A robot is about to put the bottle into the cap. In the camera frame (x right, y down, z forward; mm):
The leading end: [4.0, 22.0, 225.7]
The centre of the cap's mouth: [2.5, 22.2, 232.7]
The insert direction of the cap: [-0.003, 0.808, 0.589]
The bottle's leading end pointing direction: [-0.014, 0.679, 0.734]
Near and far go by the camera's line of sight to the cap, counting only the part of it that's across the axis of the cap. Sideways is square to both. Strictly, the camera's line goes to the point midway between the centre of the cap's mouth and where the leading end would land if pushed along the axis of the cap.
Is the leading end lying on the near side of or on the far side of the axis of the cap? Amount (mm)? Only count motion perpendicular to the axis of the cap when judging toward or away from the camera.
5.5 mm to the near side
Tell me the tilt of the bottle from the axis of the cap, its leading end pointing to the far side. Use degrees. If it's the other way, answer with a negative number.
11
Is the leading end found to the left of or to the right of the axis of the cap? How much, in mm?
1.5 mm right
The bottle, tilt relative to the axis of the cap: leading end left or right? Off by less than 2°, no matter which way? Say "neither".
neither
